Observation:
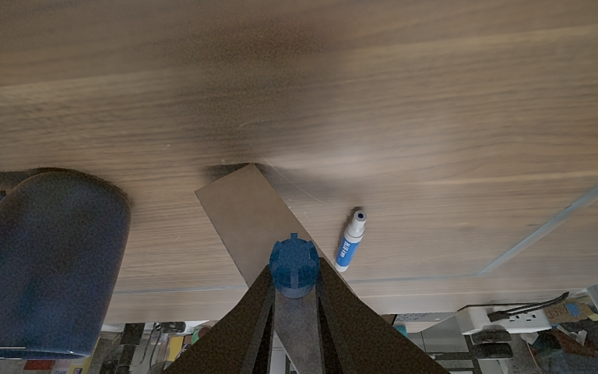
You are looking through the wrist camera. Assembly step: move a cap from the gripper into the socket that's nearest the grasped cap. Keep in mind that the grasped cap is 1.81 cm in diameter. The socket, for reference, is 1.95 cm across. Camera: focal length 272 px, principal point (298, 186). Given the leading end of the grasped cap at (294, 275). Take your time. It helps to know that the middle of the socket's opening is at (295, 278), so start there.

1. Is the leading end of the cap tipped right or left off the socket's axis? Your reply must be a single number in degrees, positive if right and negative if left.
0
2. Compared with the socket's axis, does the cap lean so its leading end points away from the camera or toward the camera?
Away
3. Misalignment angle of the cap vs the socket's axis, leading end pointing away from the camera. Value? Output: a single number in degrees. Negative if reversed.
3
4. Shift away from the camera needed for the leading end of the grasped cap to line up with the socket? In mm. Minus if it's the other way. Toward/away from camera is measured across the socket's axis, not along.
6.2
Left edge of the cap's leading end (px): (273, 275)
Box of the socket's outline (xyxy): [275, 259, 314, 298]
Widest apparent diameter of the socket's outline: 39 px
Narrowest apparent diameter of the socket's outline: 39 px
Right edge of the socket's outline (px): (314, 278)
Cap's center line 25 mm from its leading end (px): (294, 257)
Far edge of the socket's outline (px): (295, 259)
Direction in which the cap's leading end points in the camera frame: [-0.01, 0.53, 0.85]
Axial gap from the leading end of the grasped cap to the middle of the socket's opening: 24.4 mm
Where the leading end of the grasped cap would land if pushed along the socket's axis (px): (294, 291)
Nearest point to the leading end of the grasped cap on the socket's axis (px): (295, 261)
